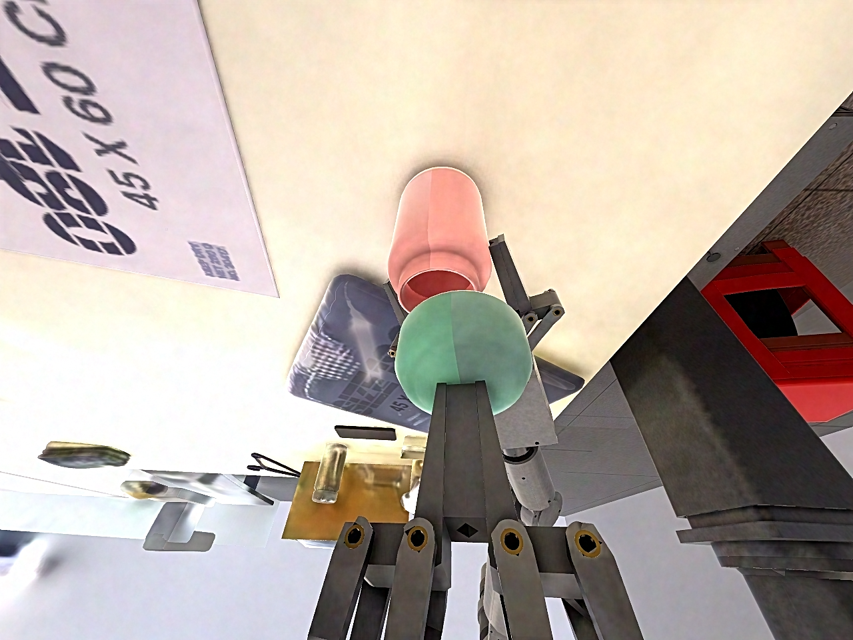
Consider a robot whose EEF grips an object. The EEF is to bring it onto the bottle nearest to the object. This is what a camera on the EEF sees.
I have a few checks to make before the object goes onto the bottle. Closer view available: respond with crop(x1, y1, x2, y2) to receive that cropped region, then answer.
crop(340, 190, 580, 430)
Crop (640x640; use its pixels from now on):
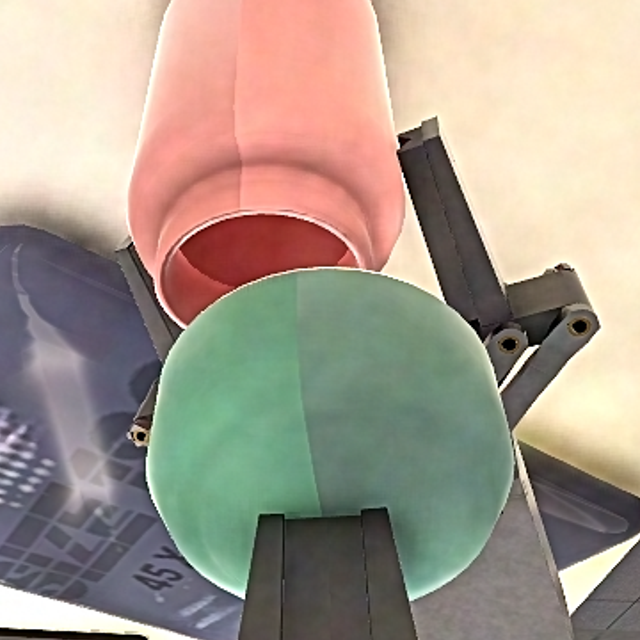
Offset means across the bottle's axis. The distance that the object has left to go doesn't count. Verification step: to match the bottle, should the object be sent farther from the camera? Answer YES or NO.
YES
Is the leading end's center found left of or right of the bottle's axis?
right
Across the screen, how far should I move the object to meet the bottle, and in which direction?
14.3 mm to the left
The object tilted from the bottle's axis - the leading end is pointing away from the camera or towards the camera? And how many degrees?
away, 15°
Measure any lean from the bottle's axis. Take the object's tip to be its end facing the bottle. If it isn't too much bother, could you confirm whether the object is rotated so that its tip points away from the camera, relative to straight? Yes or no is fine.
Yes
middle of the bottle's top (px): [262, 285]
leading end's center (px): [322, 400]
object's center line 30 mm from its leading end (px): [326, 498]
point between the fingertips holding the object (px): [328, 564]
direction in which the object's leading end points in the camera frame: [0.08, -0.57, 0.82]
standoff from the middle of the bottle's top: 38.0 mm
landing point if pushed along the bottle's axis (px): [317, 281]
